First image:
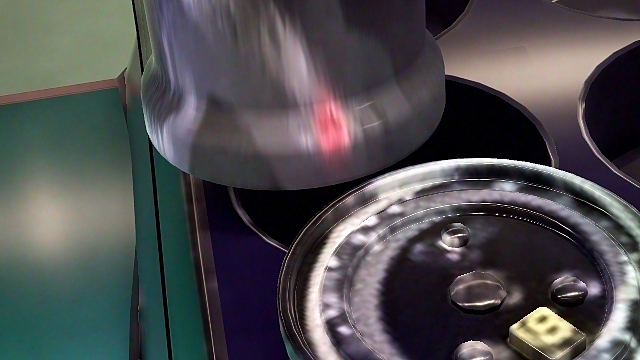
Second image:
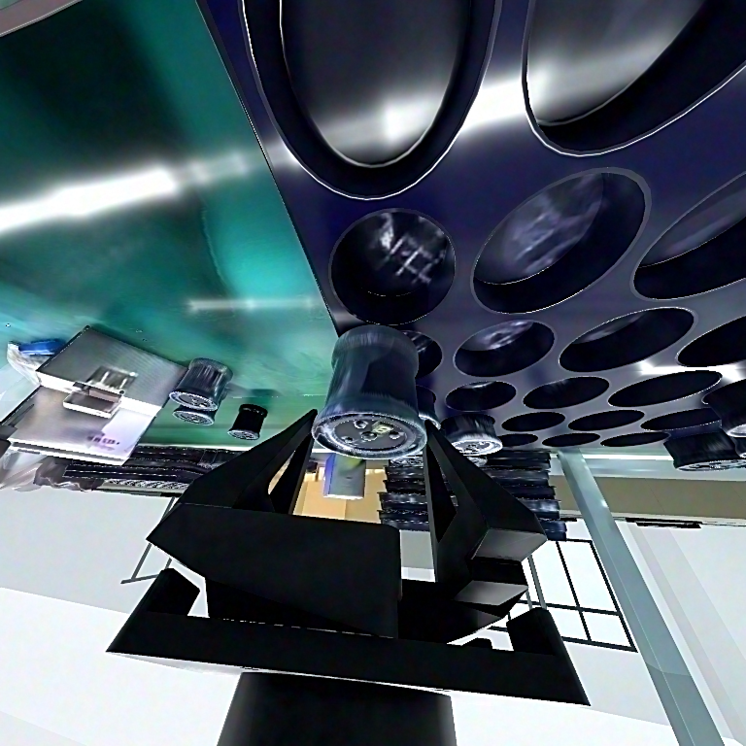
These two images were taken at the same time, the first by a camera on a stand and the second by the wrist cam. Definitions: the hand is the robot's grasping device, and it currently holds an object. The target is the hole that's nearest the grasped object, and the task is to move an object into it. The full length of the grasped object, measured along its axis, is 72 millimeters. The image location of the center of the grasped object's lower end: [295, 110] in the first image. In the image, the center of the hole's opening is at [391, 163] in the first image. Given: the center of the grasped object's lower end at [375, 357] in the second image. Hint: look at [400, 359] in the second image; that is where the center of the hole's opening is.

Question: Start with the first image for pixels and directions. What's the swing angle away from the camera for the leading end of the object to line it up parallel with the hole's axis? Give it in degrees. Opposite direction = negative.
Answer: 5.3

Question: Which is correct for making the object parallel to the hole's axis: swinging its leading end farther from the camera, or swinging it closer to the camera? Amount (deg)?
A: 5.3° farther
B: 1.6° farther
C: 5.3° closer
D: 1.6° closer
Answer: A
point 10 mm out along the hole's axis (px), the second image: [400, 368]
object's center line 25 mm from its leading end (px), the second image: [373, 381]

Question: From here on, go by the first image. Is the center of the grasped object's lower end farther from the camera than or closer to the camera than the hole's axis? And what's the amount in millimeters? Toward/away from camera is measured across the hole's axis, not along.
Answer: 12.4 mm farther

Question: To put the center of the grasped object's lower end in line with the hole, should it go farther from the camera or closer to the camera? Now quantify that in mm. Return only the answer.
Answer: 12.4 mm closer
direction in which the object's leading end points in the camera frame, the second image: [0.06, -0.77, 0.64]

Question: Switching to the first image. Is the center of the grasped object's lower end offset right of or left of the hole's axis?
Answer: left

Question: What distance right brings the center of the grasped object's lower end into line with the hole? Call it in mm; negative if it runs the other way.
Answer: 21.5
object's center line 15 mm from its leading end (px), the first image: [290, 54]
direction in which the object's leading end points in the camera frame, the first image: [0.07, 0.83, 0.55]
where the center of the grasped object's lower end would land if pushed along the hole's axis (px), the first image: [298, 137]
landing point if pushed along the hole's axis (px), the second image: [375, 350]
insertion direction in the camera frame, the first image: [0.06, 0.78, 0.62]

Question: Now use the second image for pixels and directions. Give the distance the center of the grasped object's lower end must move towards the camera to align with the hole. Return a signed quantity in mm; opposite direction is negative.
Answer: -12.4

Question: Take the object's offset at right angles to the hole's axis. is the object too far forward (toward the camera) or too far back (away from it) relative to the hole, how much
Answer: too far forward, 12.4 mm
